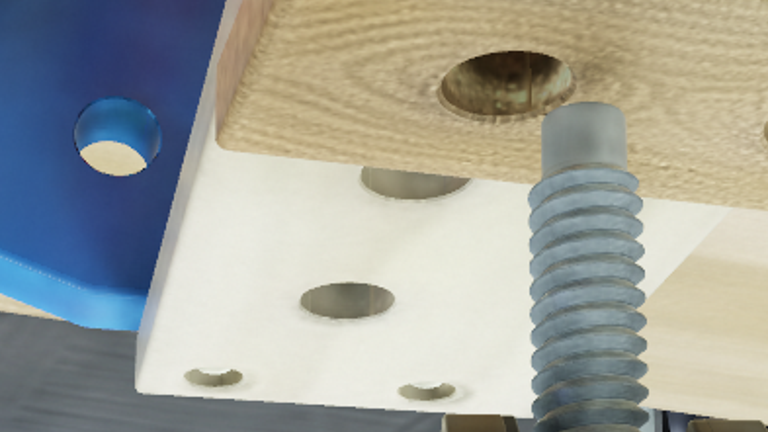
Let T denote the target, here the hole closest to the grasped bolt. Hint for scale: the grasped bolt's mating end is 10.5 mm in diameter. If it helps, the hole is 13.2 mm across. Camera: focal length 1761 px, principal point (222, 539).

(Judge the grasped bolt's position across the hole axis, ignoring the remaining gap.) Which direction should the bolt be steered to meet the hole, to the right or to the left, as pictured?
It should be steered to the left.

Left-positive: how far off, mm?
-7.5 mm

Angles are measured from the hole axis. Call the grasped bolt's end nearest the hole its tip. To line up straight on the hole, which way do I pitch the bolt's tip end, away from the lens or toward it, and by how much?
Away from the lens, 3.2°
